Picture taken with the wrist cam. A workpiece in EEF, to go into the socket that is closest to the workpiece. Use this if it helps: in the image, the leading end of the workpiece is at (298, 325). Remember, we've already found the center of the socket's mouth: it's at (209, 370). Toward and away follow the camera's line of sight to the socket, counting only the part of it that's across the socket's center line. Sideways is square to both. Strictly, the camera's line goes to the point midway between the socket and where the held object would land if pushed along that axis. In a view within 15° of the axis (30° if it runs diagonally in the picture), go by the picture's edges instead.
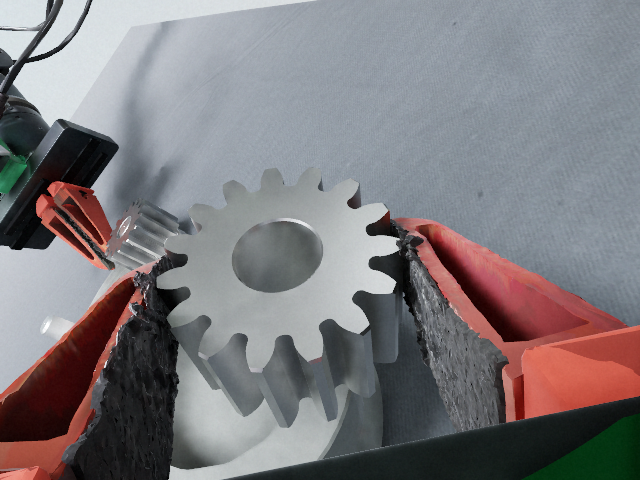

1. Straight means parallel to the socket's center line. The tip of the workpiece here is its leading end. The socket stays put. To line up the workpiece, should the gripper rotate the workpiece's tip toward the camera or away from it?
Rotate the tip 1.6° toward the camera.
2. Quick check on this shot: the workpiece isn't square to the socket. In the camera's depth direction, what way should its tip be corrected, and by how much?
Toward the camera, 1.6°
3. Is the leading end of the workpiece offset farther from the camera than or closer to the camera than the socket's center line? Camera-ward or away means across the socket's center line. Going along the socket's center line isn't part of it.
Closer
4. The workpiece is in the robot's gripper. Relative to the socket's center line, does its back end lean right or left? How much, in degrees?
Right, 2.1°
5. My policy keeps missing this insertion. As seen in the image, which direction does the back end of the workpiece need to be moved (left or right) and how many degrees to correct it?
Left, 2.1 degrees
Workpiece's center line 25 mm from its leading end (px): (277, 254)
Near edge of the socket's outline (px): (250, 450)
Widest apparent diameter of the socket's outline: 198 px
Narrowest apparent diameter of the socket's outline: 160 px
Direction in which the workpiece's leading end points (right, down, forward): [0.11, 0.61, 0.78]
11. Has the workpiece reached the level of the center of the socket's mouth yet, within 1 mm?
No
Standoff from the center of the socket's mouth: 2.50 cm
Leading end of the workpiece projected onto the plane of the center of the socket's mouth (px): (318, 374)
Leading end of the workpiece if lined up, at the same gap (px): (172, 322)
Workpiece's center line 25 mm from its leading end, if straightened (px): (271, 254)
